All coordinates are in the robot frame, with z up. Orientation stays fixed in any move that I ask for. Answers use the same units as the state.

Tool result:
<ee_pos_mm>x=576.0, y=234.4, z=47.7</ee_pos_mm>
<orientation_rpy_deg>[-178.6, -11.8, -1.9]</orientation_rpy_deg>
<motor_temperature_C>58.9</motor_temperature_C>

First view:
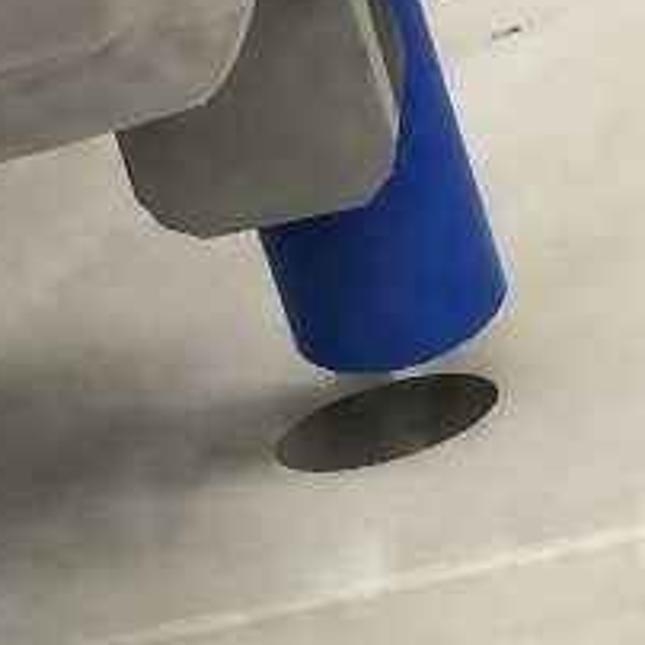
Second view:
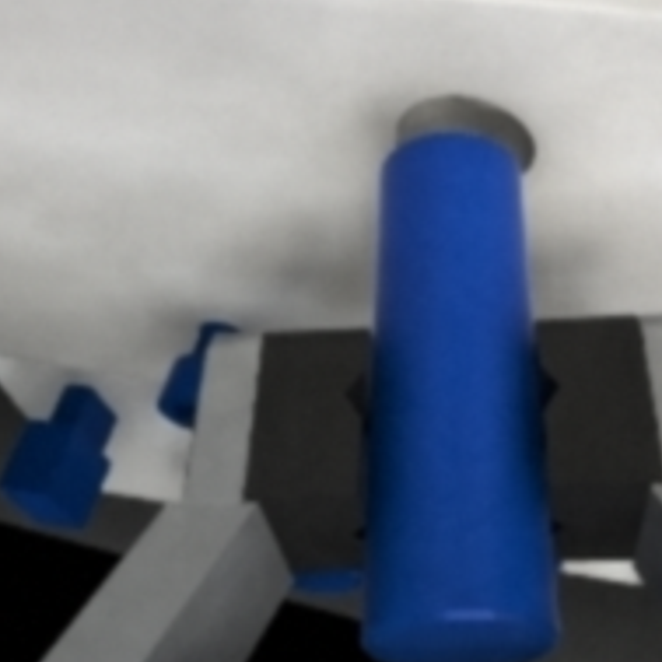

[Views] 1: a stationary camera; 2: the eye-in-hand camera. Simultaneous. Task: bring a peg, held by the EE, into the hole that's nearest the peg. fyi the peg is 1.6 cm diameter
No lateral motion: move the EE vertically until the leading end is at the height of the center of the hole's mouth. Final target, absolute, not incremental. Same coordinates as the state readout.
x=576.0, y=234.4, z=40.1
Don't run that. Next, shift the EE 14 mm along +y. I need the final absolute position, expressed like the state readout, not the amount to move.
x=576.0, y=248.4, z=47.7
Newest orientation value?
[-178.6, -11.8, -1.9]
